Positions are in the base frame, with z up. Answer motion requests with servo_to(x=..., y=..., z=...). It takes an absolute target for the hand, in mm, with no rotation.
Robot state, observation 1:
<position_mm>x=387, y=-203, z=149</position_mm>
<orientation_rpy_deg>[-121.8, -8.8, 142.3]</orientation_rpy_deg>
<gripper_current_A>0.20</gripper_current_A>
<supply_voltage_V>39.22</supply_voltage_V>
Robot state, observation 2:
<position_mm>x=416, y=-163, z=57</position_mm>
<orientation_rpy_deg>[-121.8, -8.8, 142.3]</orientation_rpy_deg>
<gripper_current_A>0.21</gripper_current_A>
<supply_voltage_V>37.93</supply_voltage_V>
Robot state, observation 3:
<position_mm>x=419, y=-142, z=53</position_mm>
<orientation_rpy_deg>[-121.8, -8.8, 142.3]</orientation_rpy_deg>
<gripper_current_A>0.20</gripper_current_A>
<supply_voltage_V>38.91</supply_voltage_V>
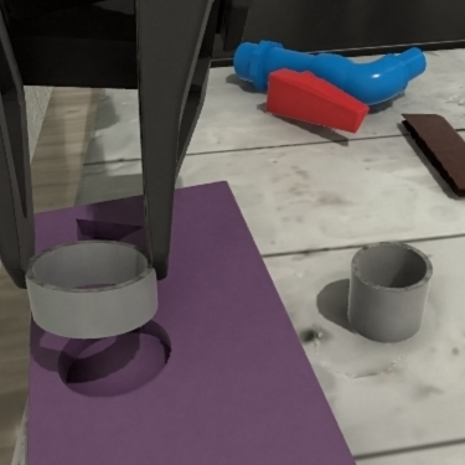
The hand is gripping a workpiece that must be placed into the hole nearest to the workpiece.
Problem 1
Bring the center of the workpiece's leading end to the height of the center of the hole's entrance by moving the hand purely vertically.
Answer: servo_to(x=419, y=-142, z=37)
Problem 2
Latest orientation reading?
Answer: [-121.8, -8.8, 142.3]
